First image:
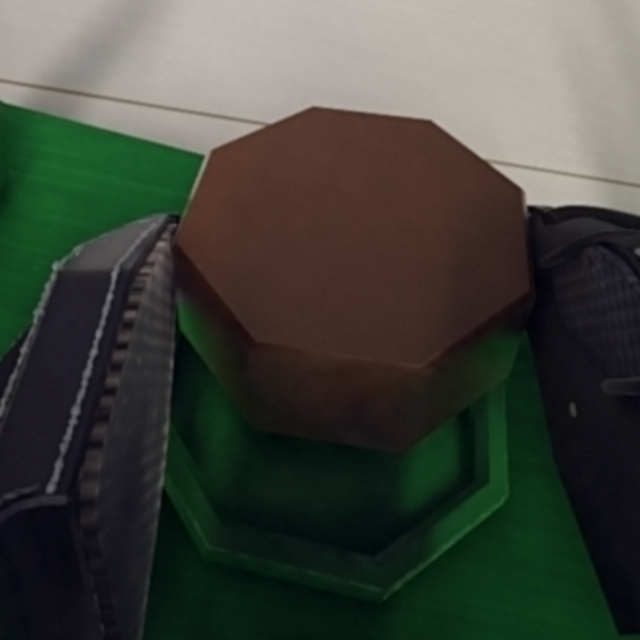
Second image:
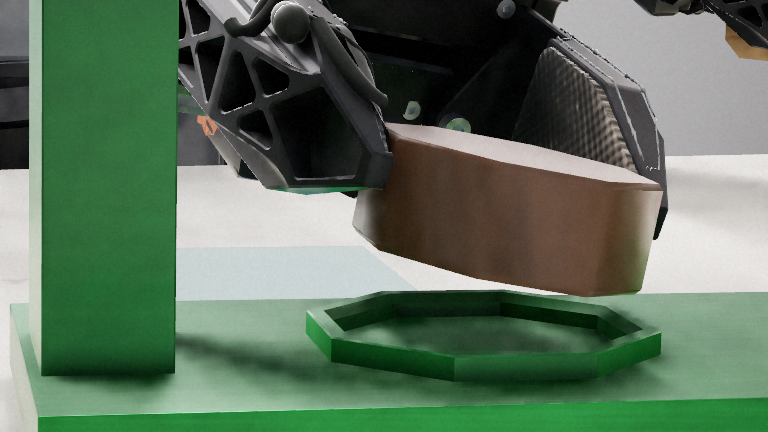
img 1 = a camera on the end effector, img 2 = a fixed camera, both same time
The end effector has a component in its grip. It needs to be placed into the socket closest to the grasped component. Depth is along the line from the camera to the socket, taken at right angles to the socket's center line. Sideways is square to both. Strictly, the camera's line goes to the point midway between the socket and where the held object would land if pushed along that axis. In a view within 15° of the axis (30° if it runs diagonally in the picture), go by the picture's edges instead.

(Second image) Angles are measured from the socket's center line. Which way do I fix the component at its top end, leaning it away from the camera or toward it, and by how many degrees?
Toward the camera, 2°

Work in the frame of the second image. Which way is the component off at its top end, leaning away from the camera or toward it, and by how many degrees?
Away from the camera, 2°

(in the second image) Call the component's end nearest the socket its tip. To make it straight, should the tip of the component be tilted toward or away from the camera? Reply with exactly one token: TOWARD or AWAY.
AWAY

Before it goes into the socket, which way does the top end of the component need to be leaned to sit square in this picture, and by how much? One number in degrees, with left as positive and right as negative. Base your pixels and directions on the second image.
10°

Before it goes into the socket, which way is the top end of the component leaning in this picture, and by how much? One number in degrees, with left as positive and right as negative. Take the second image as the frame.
-10°

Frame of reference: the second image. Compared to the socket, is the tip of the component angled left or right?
Left.

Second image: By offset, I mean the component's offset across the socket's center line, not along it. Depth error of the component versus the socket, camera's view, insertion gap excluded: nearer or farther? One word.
nearer

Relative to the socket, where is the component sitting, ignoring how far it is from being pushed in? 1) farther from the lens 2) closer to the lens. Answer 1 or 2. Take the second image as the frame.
2

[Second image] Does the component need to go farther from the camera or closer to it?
Farther from the camera, by 5 mm.

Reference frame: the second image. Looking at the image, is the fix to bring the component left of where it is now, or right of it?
The fix is to bring it left.

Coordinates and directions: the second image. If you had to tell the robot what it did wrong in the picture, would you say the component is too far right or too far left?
I'd say it's too far right.
